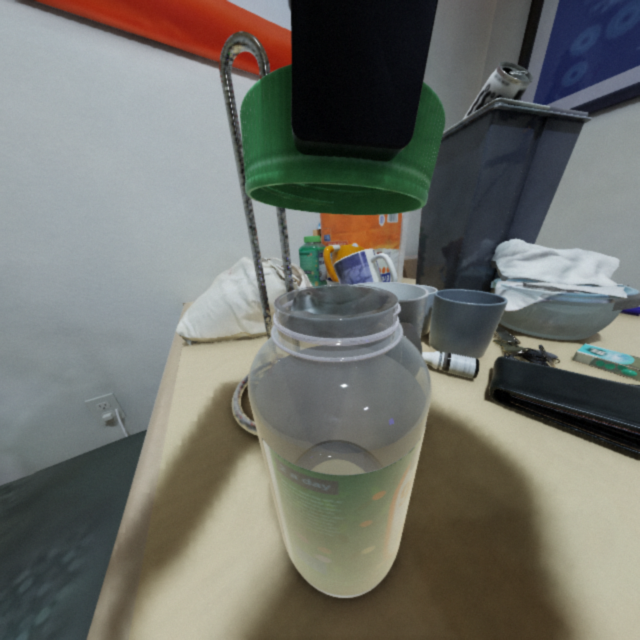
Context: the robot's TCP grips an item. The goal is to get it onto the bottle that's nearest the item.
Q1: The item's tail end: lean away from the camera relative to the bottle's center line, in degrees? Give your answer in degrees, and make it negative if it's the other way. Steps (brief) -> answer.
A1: Lower end at (334, 204)
10 mm back along its center line: (337, 170)
If it were straight, that would be at (333, 170)
The difference has a component of 0.2 px closer to the camera
At about 1.03 px/mm, that's 0.2 / 1.03 = 0.2 mm
Its tail end leans asin(0.2 / 10) = 1° that way, so its lower end points farther from the camera
Answer: -1

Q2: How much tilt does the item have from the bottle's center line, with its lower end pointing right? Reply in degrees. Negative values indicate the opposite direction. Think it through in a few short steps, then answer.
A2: Lower end at (334, 204)
10 mm back along its center line: (337, 170)
If it were straight, that would be at (333, 170)
The difference has a component of 3.4 px right
At about 3.01 px/mm, that's 3.4 / 3.01 = 1.1 mm
Its tail end leans asin(1.1 / 10) = 6° that way, so its lower end points left
Answer: -6

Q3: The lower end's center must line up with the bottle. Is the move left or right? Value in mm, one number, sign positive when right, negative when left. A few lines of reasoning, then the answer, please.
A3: Lower end at (334, 204), bottle at (334, 296)
Gap along the axis ≈ 32.9 mm
Pushed straight on, it lands at (335, 295)
Its miss has a component of 1.6 px right
Scale that way ≈ 2.43 px/mm
Offset = 1.6 / 2.43 = 0.7 mm
Answer: -0.7
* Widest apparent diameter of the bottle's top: 124 px
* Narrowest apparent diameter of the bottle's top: 35 px
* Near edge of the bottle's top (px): (334, 319)
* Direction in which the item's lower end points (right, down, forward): [-0.06, 0.92, 0.40]
